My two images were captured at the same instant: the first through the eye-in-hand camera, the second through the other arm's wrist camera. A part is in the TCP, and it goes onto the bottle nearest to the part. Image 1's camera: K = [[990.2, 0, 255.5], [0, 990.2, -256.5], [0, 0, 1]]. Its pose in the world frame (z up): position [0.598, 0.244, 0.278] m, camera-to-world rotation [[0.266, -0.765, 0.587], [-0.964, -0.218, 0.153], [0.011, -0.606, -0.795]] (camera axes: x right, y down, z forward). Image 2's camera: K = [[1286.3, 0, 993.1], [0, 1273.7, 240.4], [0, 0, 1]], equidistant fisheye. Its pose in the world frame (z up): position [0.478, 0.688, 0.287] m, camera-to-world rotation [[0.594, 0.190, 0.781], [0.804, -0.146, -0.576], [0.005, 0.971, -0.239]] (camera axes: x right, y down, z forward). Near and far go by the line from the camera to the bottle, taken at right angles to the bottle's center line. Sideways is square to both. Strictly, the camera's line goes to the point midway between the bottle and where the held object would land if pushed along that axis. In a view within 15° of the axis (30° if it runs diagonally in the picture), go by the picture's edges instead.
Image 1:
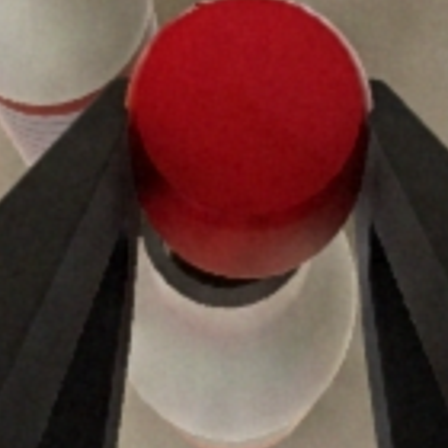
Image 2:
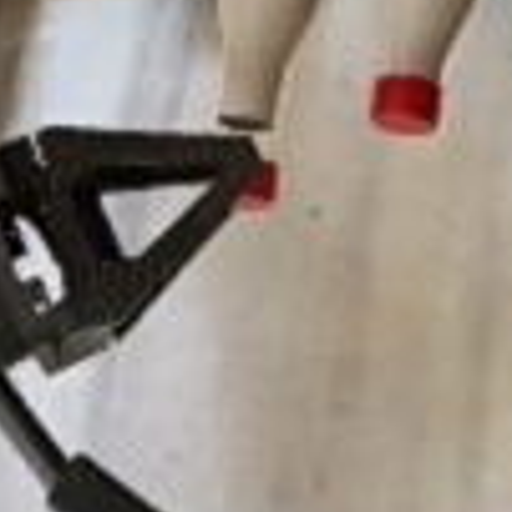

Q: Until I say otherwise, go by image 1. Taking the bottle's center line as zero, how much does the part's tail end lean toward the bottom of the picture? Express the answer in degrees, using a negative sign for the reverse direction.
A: -6
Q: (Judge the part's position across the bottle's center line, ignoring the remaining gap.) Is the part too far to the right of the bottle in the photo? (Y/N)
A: Y
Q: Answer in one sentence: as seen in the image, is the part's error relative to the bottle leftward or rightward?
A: Its error is rightward.
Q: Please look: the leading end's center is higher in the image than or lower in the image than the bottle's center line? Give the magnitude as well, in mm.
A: Higher, 2.4 mm
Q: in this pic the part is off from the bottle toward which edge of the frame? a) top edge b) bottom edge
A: a
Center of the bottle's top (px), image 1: (228, 207)
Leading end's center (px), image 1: (248, 152)
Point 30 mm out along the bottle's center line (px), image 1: (224, 132)
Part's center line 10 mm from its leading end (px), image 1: (248, 114)
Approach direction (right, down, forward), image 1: [-0.01, 0.61, 0.80]
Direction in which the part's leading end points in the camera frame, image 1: [-0.01, 0.69, 0.73]
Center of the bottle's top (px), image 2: (245, 124)
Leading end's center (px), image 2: (244, 164)
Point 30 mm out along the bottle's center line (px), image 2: (232, 205)
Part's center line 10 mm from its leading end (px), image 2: (243, 192)
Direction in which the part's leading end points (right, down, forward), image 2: [-0.09, -0.98, 0.17]
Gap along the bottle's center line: 14.1 mm
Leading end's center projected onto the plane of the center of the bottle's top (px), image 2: (250, 127)
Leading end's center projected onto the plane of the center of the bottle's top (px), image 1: (247, 185)
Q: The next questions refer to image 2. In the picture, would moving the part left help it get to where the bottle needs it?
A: Yes
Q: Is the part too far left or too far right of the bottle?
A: right
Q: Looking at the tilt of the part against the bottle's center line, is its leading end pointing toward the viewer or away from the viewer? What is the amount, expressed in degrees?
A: 0°
